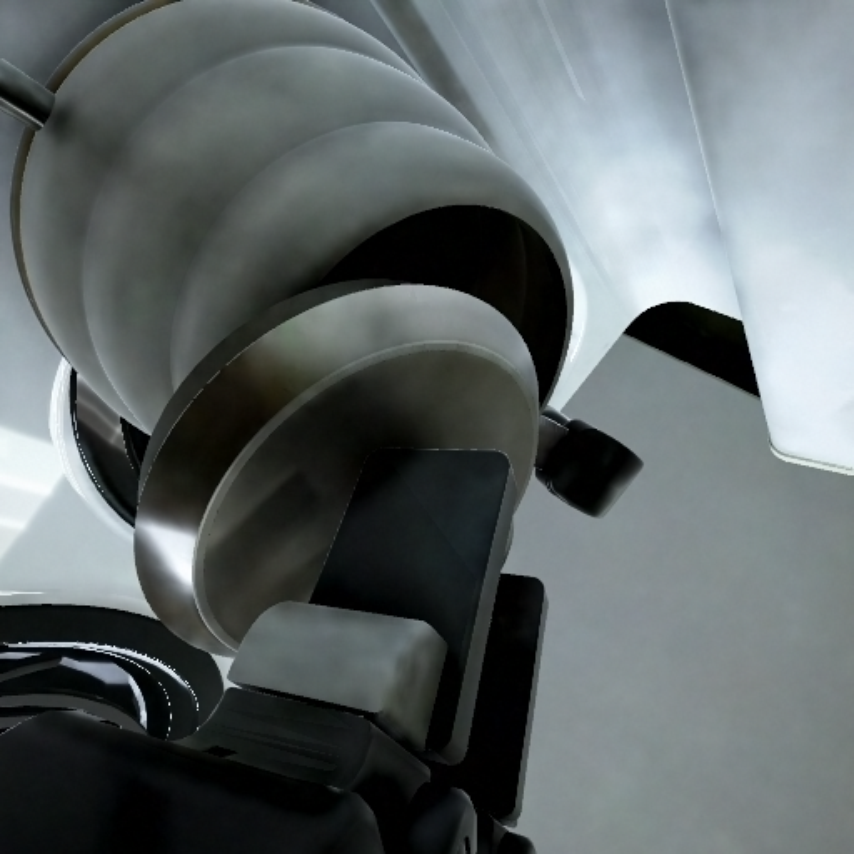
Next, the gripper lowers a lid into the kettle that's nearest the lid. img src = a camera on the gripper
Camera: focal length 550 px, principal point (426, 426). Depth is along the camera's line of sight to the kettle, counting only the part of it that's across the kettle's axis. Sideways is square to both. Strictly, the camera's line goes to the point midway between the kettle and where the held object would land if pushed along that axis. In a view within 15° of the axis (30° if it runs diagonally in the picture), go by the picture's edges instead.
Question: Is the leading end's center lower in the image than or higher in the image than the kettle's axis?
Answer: lower
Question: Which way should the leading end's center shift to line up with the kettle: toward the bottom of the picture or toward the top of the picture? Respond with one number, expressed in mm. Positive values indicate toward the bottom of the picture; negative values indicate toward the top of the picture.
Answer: -24.4
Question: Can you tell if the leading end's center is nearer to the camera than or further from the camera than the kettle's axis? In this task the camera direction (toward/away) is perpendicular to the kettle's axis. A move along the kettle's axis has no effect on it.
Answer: nearer
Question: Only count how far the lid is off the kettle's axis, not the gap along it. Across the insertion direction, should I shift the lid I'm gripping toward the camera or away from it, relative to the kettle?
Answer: I should shift it away from the camera.
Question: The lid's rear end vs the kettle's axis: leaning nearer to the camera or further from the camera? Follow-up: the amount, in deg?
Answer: 0.6 degrees nearer
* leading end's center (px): (350, 466)
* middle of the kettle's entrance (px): (434, 388)
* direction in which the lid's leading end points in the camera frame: [-0.55, -0.50, 0.66]
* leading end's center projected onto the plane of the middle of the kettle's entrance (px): (337, 452)
